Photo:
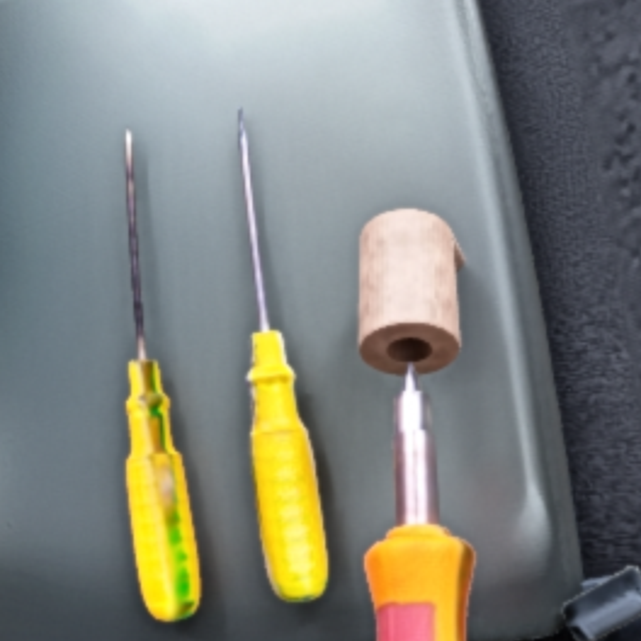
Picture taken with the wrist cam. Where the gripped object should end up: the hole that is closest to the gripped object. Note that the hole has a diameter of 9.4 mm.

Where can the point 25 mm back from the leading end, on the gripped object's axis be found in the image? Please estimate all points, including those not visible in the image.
(416, 482)

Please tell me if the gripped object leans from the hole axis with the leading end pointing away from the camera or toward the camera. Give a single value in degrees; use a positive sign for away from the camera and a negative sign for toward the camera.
-1

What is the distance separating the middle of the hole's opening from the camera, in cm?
16.3 cm

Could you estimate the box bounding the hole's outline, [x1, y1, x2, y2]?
[386, 337, 432, 362]

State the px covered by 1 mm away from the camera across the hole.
2.6

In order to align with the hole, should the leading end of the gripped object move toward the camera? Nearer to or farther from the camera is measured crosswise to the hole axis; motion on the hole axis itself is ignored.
no

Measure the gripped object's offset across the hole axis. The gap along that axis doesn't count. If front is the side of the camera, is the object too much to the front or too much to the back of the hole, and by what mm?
Too much to the front, 3.8 mm.

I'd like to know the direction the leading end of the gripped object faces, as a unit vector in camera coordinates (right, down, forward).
[-0.03, -0.88, 0.48]

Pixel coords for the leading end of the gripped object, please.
(410, 363)

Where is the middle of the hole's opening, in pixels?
(409, 350)

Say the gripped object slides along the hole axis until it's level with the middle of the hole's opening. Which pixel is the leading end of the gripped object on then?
(409, 340)

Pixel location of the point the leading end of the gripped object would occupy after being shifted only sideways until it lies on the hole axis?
(410, 373)
